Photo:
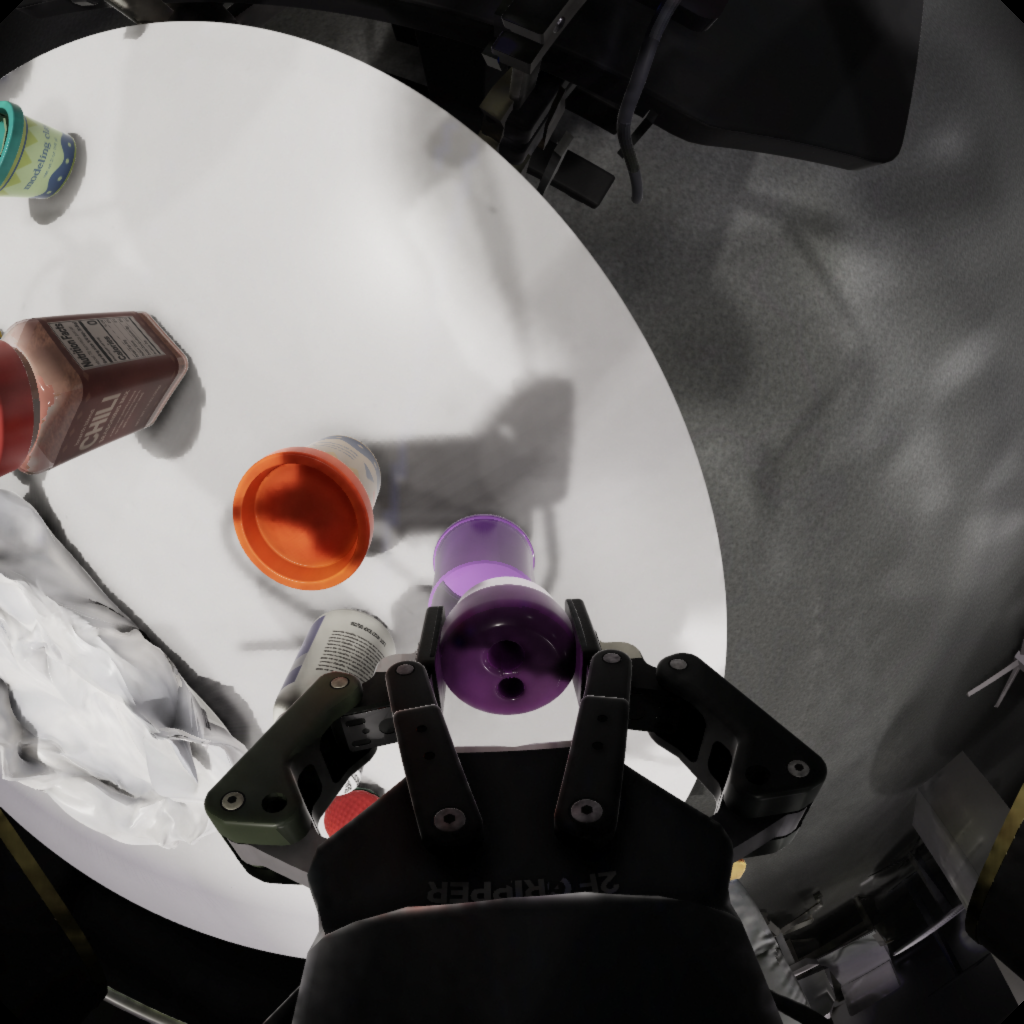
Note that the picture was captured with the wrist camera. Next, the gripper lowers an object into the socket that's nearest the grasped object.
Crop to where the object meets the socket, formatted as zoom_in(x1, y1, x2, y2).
zoom_in(370, 510, 600, 740)
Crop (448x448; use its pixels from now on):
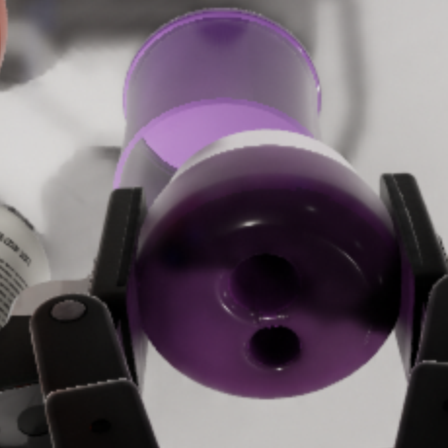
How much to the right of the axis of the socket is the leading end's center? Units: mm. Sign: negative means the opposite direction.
+8
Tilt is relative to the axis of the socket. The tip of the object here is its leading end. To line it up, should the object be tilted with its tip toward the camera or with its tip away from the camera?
Tilt it 4° with its tip toward the camera.
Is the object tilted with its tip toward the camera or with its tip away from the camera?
It's tilted 4° with its tip away from the camera.
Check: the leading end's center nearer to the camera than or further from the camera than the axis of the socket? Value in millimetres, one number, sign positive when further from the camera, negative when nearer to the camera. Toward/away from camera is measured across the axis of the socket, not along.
0
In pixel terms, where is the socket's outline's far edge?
x=229, y=278
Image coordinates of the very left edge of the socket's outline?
x=119, y=200
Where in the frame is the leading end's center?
x=265, y=225
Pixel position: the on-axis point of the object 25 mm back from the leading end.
x=269, y=302
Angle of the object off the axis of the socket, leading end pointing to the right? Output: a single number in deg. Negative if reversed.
+1
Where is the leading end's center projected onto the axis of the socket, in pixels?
x=224, y=225
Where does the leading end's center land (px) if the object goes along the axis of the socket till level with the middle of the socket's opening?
x=263, y=196
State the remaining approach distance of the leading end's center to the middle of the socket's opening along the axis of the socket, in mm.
10 mm
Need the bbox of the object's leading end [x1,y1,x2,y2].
[159, 129, 371, 310]
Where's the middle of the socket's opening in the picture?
x=223, y=196
